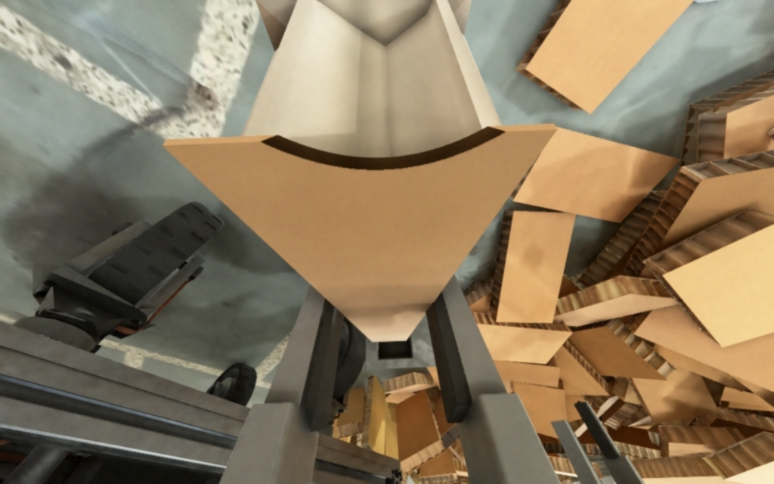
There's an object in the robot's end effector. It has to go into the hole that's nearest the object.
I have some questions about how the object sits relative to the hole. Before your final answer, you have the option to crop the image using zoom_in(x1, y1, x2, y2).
zoom_in(310, 260, 450, 400)
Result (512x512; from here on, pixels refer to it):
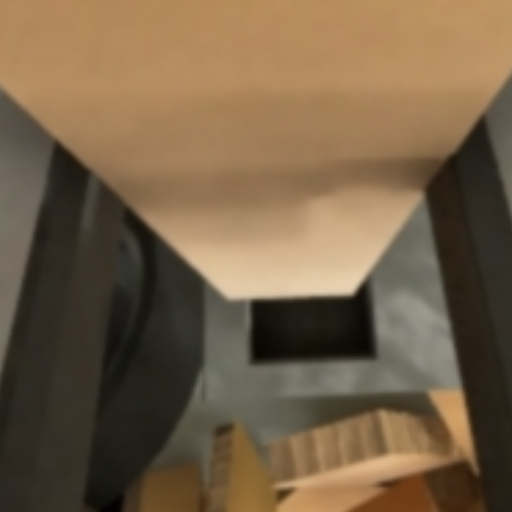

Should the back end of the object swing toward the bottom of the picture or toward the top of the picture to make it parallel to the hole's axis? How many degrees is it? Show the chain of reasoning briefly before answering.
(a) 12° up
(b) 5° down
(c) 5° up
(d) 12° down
Leading end at (288, 231)
50 mm back along its center line: (284, 186)
If it were straight, that would be at (287, 212)
The difference has a component of 26.2 px toward the top of the picture
At about 6.57 px/mm, that's 26.2 / 6.57 = 4.0 mm
Its back end leans asin(4.0 / 50) = 5° that way, so its leading end points toward the bottom of the picture
So: b

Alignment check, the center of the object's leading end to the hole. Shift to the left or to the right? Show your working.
Leading end at (288, 231), hole at (309, 292)
Gap along the axis ≈ 1.4 mm
Pushed straight in, it lands at (288, 232)
Its miss has a component of 20.7 px to the left
Scale that way ≈ 4.7 px/mm
Offset = 20.7 / 4.7 = 4.4 mm
So: Right

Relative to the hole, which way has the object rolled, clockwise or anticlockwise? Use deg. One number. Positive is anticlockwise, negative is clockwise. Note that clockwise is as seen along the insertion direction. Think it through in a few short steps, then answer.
Across its leading end, its midline runs from (228, 234) to (348, 229)
Matched to the hole, that would run from (228, 234) to (348, 229)
So it's rolled about 0°
So: 0

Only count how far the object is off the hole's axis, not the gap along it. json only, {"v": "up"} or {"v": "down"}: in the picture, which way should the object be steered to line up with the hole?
{"v": "down"}

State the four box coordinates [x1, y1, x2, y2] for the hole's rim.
[245, 222, 377, 365]

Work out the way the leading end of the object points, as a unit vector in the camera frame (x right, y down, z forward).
[0.02, 0.47, 0.88]

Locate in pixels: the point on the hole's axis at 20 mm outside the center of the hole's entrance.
(311, 292)
